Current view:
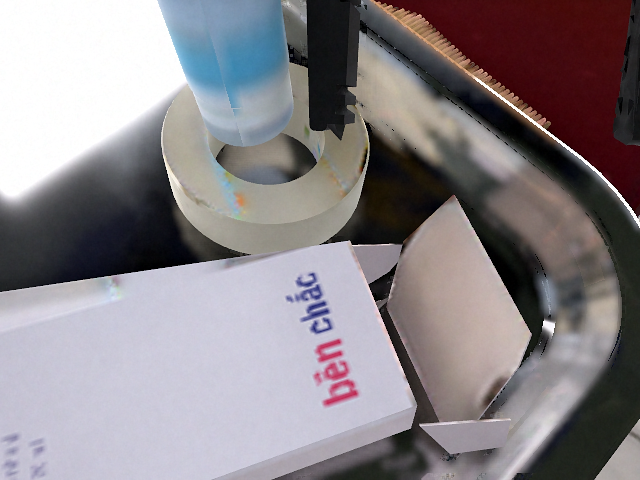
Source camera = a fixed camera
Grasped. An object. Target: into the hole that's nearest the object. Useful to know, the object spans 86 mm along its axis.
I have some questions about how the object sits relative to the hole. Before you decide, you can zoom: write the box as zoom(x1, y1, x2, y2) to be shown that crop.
zoom(60, 0, 380, 320)
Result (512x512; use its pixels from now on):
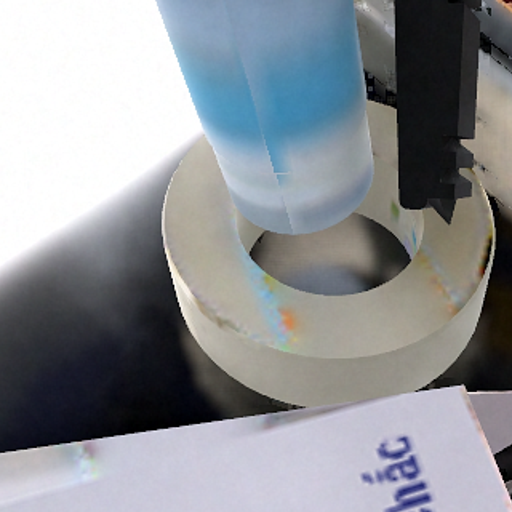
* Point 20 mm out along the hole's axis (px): [328, 124]
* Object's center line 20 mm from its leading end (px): [277, 80]
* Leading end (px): [301, 173]
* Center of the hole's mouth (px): [330, 217]
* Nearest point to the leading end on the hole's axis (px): [330, 205]
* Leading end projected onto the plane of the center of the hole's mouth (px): [301, 185]
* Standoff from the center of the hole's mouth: 2.9 mm
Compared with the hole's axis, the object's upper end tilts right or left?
Left
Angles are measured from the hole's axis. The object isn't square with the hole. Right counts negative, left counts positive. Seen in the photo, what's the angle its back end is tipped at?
7°
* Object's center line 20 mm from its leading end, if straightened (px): [295, 74]
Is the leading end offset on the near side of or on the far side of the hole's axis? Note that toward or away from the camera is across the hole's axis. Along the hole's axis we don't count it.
Far side
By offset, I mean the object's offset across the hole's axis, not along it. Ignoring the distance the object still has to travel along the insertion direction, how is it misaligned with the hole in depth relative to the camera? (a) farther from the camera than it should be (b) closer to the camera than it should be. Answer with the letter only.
a
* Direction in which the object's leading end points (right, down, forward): [0.05, 0.41, 0.91]
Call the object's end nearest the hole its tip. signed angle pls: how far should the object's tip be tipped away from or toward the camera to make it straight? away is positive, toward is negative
-2°
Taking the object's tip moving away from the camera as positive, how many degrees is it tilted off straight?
2°
